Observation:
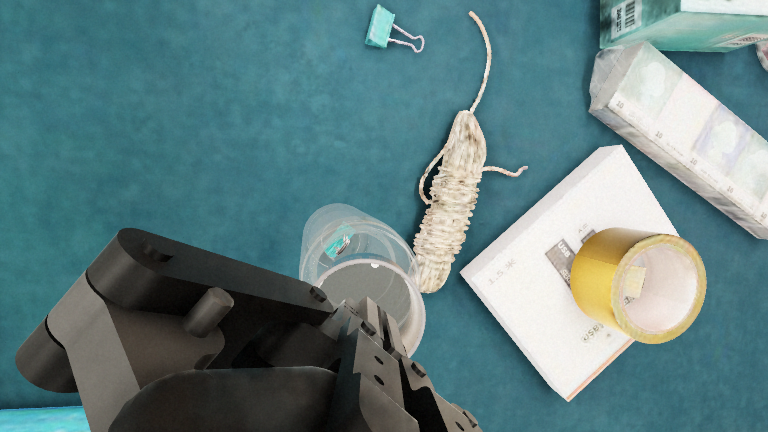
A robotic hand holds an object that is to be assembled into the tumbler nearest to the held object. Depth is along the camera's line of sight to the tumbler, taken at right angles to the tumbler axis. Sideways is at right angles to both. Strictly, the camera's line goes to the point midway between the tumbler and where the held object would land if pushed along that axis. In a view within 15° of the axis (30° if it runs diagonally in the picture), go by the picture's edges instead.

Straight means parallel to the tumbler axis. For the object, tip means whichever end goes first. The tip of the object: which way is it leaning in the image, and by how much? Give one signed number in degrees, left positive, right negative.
-7°

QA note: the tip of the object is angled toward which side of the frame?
Right

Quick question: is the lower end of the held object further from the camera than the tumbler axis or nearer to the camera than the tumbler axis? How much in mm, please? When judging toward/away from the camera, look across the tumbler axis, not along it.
further, 1.7 mm

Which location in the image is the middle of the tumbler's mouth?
[363, 285]

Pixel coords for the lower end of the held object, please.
[364, 303]

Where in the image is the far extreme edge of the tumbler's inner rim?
[386, 330]

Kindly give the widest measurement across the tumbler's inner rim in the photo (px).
107 px

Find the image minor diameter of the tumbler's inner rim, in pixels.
102 px

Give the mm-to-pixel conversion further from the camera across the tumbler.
1.9

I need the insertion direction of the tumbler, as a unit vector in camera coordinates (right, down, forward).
[-0.19, -0.08, 0.98]

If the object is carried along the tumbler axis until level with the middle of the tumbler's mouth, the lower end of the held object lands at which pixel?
[358, 291]
